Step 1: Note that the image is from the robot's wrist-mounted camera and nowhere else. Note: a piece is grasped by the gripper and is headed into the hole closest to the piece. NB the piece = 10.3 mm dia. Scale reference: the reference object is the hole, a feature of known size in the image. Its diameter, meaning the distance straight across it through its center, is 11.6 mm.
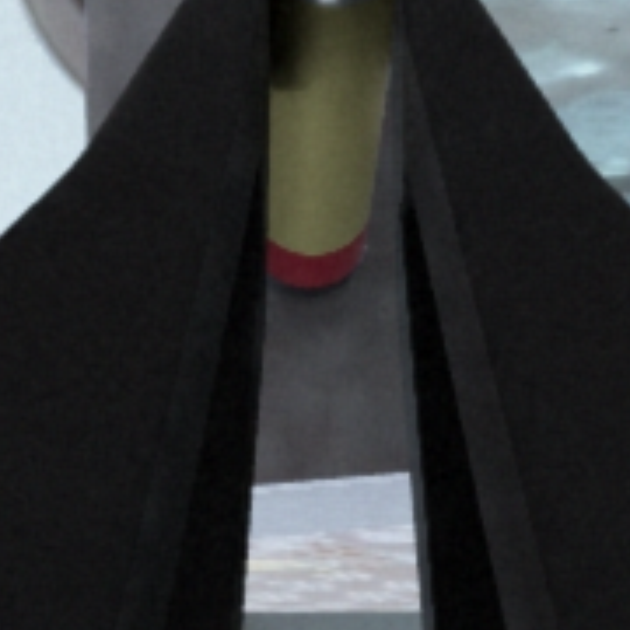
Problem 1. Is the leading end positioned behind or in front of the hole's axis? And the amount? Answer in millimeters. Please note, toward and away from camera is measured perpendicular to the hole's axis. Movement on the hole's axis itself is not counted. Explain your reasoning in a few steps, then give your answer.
Leading end at x=307, y=242, hole at x=303, y=233
Gap along the axis ≈ 4.4 mm
Pushed straight in, it lands at x=305, y=258
Its miss has a component of 25.1 px toward the viewer
Scale that way ≈ 11.09 px/mm
Offset = 25.1 / 11.09 = 2.3 mm
Answer: in front, 2.3 mm
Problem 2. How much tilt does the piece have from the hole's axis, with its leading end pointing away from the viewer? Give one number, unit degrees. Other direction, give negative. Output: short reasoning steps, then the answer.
If it were straight, the piece would be seen about 19° from end-on
It's seen about 27° from end-on
Its tail end leans 27 - 19 = 8° away from the viewer, so its leading end points toward the viewer
Answer: -8
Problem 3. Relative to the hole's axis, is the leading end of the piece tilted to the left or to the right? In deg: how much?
0°
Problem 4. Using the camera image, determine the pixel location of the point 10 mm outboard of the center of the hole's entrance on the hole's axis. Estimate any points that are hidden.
x=306, y=193
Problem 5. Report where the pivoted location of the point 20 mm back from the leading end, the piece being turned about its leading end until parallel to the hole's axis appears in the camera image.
x=314, y=155
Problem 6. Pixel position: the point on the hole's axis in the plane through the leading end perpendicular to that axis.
x=305, y=216
